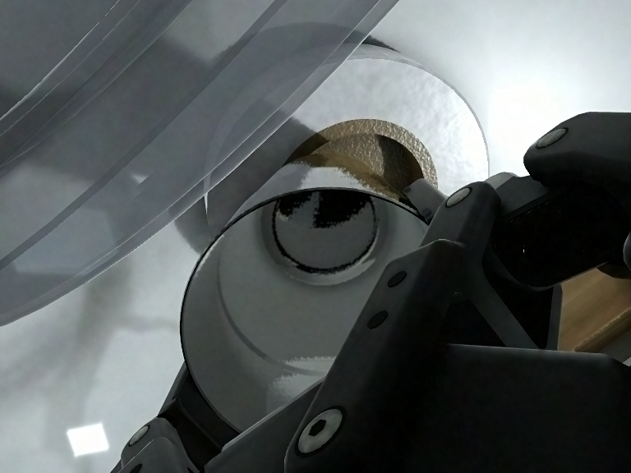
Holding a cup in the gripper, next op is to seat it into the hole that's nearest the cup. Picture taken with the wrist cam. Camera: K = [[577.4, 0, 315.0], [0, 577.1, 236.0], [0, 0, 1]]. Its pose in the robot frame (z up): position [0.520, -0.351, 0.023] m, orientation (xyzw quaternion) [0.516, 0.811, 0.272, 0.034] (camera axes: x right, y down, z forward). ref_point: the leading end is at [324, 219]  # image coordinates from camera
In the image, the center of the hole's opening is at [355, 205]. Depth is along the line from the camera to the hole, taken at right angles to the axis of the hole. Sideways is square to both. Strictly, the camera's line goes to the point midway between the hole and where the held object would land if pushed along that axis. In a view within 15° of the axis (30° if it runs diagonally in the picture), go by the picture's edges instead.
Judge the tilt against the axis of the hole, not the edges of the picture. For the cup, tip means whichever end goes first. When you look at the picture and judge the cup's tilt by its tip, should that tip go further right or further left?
The tip should go further left.
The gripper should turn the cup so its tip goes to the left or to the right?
So the tip goes to the left.
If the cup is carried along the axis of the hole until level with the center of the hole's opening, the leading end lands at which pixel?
[319, 209]
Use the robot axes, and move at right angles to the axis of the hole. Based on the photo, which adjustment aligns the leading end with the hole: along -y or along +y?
+y
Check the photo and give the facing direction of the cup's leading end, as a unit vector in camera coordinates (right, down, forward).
[0.00, -0.30, 0.95]
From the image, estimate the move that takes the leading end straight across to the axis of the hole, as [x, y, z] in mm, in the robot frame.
[-7.6, 13.1, 0.0]
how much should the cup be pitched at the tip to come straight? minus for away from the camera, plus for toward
+16°
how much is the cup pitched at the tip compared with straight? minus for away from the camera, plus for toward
-16°
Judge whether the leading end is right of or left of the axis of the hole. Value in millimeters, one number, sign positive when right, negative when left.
-13.5
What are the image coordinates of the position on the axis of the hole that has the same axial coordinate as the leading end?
[361, 214]
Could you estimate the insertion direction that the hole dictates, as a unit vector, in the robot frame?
[0.00, 0.00, -1.00]
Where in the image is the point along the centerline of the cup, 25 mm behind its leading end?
[325, 239]
